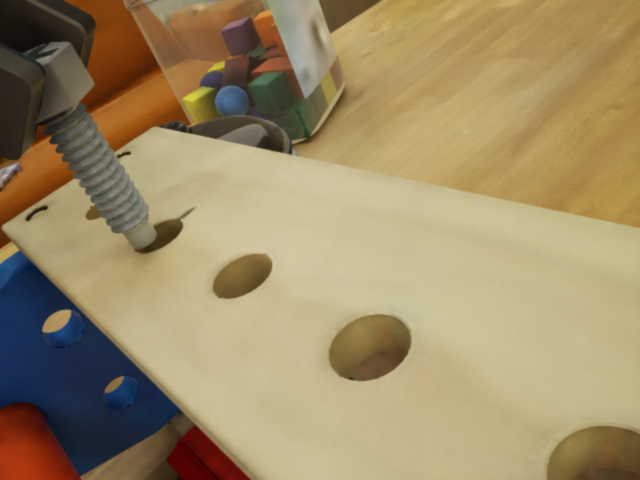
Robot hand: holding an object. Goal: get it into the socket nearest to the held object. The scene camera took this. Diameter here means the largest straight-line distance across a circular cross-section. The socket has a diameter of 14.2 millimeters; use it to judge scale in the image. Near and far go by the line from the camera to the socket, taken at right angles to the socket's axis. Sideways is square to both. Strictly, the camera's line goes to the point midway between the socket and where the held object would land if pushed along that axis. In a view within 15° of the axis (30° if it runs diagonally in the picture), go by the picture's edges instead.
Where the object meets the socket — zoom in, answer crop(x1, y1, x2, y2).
crop(0, 80, 220, 300)
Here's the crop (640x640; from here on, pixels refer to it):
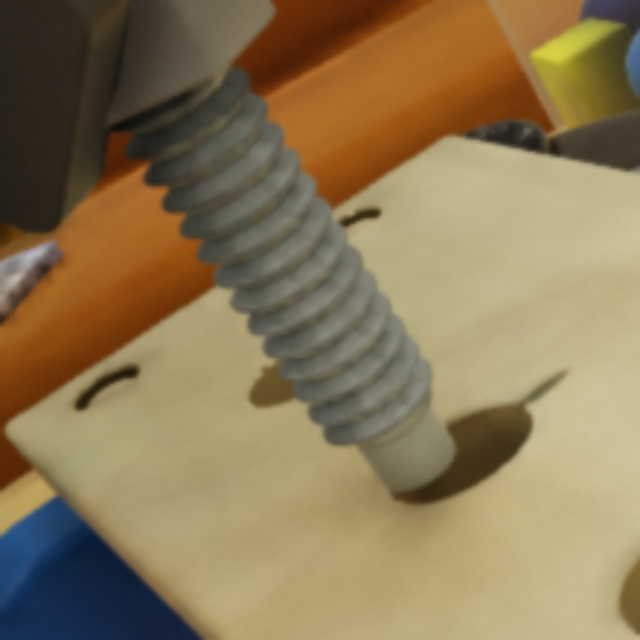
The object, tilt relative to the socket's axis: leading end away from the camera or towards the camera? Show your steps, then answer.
If it were straight, the object would be seen about 65° from end-on
It's seen about 61° from end-on
Its upper end leans 65 - 61 = 4° towards the camera, so its leading end points away from the camera
Final answer: away
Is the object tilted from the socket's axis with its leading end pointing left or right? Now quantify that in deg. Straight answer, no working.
left, 1°
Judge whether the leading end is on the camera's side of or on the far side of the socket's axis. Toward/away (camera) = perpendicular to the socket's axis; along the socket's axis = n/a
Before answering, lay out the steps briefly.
Leading end at (421, 467), socket at (462, 451)
Gap along the axis ≈ 2.0 mm
Pushed straight in, it lands at (432, 484)
Its miss has a component of 12.2 px towards the camera
Scale that way ≈ 4.71 px/mm
Offset = 12.2 / 4.71 = 2.6 mm
Final answer: camera's side
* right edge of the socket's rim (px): (528, 410)
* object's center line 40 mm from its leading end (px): (165, 80)
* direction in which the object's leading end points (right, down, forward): [0.29, 0.74, 0.61]
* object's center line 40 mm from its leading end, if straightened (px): (152, 77)
